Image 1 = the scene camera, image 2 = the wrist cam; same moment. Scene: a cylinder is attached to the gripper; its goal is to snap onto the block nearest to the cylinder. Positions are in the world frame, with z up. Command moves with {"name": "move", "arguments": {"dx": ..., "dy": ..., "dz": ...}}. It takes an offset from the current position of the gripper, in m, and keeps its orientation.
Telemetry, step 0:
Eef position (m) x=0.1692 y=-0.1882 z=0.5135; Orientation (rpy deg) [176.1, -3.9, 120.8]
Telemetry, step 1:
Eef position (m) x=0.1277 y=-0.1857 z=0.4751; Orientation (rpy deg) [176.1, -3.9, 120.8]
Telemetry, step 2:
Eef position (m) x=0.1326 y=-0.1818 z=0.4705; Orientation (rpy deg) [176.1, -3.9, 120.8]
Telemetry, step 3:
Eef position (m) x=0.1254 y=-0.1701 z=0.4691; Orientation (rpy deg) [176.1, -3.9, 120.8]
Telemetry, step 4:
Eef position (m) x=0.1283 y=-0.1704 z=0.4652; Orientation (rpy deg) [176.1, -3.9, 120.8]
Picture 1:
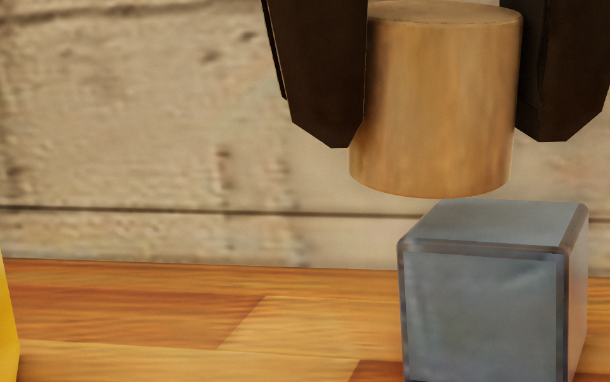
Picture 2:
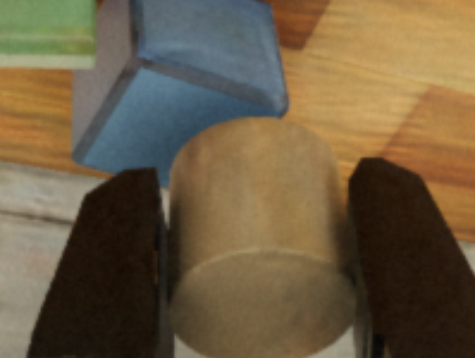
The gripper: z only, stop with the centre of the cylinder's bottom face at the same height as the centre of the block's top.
{"name": "move", "arguments": {"dx": 0.0000, "dy": 0.0000, "dz": -0.0099}}
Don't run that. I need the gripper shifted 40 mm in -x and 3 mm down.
{"name": "move", "arguments": {"dx": -0.0400, "dy": 0.0000, "dz": -0.0030}}
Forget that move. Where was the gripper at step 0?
x=0.1692 y=-0.1882 z=0.5135
